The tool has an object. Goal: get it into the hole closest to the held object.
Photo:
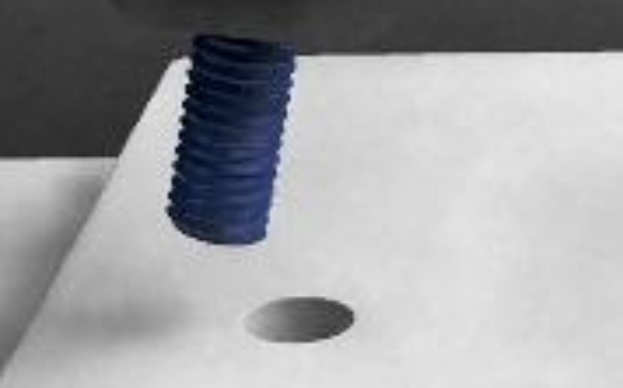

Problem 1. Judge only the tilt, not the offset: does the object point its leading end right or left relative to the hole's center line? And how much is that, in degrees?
12.5 degrees left
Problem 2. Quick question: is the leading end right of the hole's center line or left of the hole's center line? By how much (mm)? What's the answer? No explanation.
6.1 mm left
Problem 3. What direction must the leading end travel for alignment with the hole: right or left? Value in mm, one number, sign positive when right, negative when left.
6.1
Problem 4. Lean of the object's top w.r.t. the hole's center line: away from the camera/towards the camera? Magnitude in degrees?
2.5 degrees towards
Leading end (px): [215, 224]
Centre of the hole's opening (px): [297, 318]
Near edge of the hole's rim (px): [300, 341]
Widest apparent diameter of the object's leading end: 103 px
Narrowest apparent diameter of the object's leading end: 41 px
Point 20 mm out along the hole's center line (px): [284, 81]
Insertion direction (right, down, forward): [0.03, 0.90, 0.43]
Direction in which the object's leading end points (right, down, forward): [-0.19, 0.88, 0.44]
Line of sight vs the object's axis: 66.5 degrees
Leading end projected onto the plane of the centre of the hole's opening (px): [222, 318]
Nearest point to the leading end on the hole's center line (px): [292, 225]
